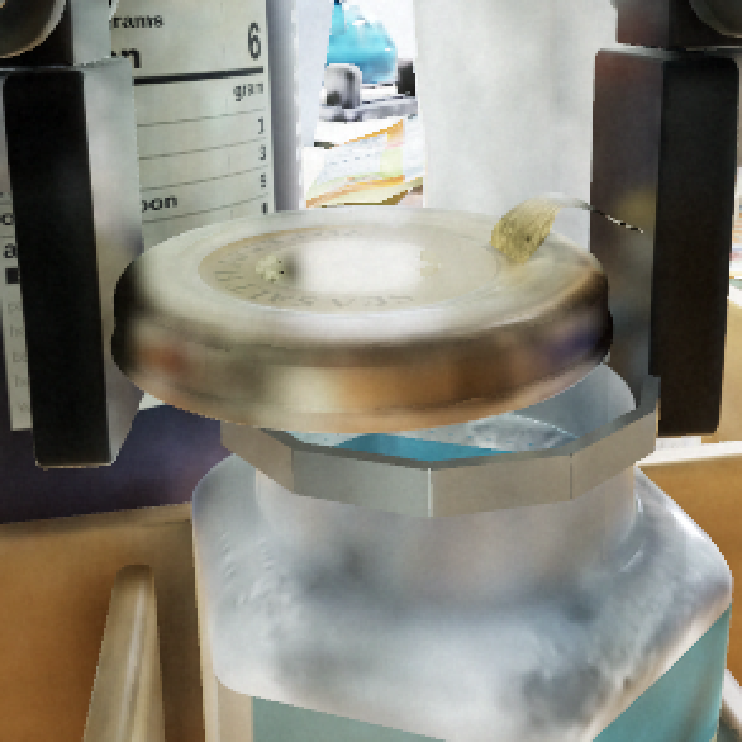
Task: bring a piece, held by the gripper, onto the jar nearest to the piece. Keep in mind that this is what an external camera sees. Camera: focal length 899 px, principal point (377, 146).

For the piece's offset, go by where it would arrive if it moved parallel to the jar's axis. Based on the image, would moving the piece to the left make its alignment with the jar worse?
Yes

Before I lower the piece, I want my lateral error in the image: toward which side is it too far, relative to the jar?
The left.

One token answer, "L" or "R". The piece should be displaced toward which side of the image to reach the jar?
R

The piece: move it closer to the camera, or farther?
Closer

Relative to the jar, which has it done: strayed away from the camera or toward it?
away

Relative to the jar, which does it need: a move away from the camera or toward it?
toward
